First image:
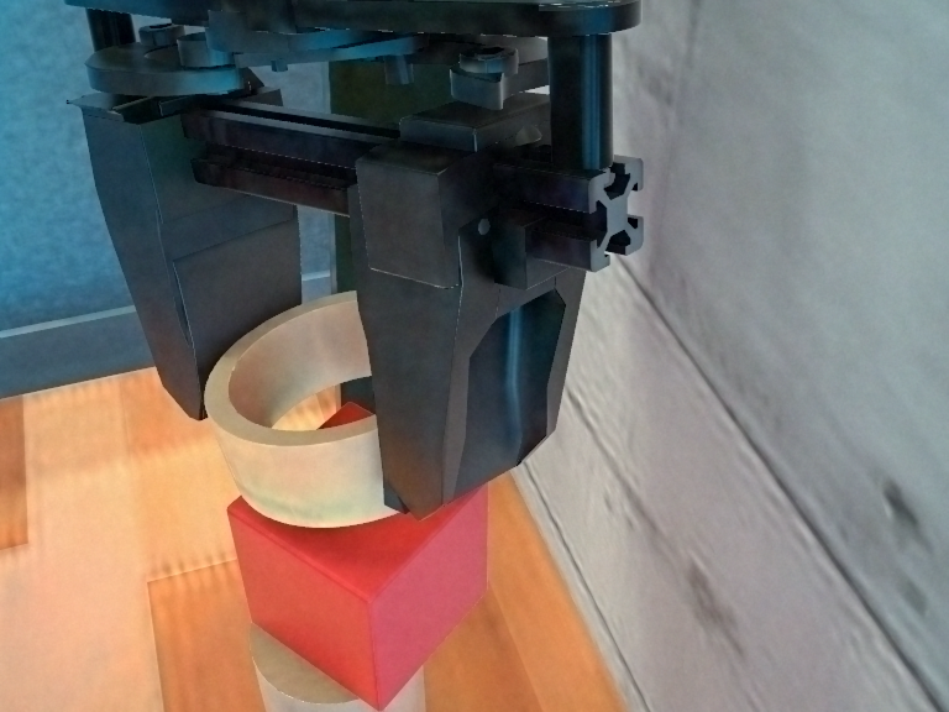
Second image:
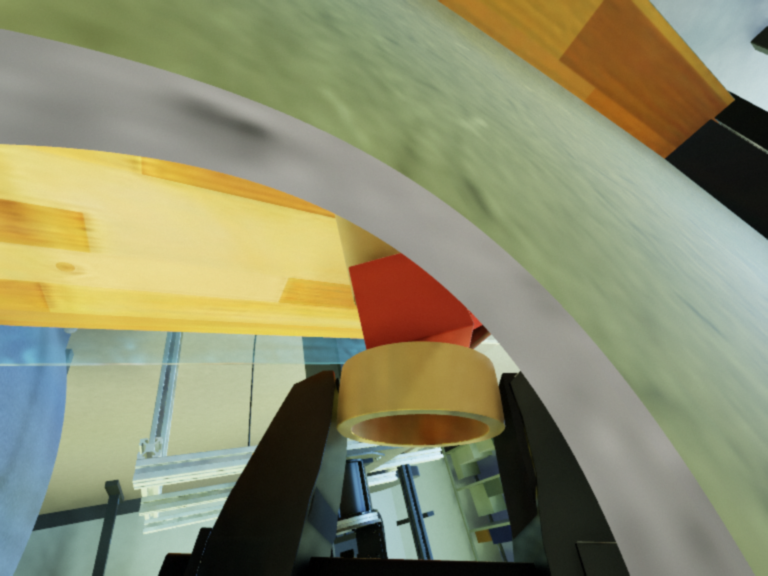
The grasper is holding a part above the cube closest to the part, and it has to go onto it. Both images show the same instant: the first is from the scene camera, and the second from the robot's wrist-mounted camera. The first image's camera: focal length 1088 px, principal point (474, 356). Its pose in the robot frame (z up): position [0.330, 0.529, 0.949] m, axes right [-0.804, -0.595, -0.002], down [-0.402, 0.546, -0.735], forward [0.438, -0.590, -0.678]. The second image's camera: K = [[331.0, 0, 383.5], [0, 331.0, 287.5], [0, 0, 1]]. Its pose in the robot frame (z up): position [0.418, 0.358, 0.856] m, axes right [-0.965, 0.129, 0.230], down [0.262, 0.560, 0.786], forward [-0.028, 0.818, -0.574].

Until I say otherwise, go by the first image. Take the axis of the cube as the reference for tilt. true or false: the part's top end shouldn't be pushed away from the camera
true
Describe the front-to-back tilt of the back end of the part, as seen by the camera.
Leaning away from the camera
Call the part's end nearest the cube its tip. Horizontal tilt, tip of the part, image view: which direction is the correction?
Left
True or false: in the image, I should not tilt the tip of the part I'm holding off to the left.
False
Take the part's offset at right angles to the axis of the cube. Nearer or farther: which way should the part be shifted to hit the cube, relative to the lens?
Nearer
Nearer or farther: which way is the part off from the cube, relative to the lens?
Farther
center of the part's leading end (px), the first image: (362, 437)
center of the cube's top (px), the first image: (358, 491)
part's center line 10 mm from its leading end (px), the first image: (346, 385)
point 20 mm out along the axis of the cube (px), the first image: (348, 399)
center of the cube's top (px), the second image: (423, 360)
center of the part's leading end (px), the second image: (416, 374)
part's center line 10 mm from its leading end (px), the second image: (418, 412)
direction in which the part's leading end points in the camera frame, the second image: [0.01, -0.82, 0.58]
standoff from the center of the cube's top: 5.5 mm
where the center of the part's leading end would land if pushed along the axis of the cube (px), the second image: (411, 356)
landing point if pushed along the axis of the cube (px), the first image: (364, 460)
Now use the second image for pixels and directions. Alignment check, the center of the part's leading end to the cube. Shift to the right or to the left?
right
